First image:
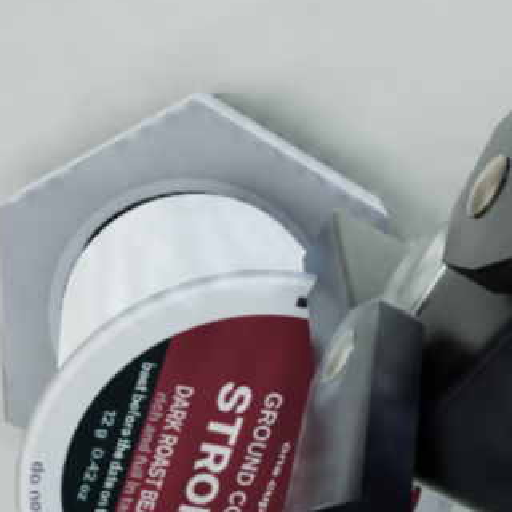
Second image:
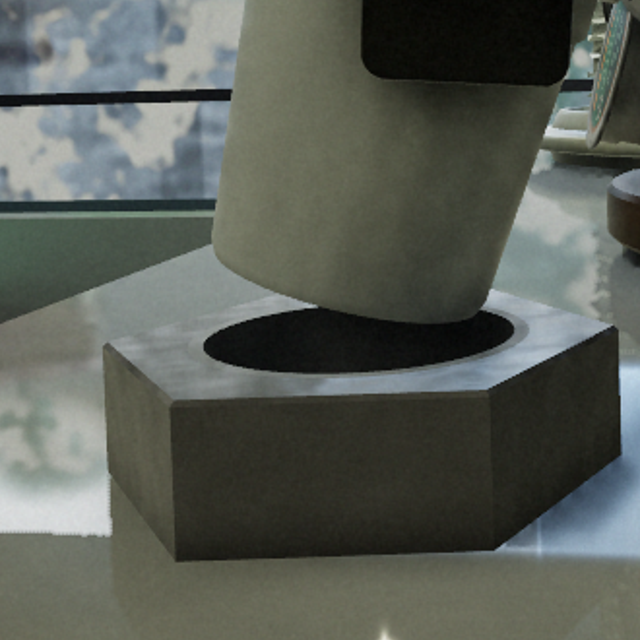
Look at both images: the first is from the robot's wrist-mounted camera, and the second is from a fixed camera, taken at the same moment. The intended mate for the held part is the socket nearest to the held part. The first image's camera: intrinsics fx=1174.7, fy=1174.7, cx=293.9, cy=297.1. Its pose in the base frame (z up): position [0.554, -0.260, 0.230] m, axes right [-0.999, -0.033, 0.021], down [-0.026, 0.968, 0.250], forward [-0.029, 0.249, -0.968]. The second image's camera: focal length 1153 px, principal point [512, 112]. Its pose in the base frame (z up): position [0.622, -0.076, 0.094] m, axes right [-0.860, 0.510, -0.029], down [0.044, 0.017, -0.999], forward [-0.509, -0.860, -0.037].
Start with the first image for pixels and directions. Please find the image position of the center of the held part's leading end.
[190, 309]

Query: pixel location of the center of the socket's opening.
[192, 322]

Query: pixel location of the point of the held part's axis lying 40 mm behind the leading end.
[243, 459]

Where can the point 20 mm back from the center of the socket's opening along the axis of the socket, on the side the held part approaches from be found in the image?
[183, 362]

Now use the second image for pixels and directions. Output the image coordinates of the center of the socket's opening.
[361, 333]

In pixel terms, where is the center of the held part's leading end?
[348, 278]

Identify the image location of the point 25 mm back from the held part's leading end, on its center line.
[393, 93]

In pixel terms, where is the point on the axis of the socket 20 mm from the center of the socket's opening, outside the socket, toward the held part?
[355, 178]

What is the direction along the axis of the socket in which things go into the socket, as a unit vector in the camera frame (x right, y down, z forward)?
[0.03, 1.00, 0.04]

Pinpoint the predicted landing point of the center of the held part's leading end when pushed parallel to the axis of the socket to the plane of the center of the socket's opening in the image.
[349, 328]

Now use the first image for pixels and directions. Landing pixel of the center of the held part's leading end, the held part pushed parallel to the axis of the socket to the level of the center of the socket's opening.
[193, 298]

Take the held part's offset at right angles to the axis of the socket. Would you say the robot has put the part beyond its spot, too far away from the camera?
No

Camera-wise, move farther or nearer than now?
Farther

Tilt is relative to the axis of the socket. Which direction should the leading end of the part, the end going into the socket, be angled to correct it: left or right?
right

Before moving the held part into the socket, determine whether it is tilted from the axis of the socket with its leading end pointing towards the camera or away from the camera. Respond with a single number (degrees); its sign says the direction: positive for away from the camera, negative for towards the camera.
-7

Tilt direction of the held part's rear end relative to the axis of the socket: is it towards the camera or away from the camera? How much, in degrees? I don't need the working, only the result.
Away, 7°
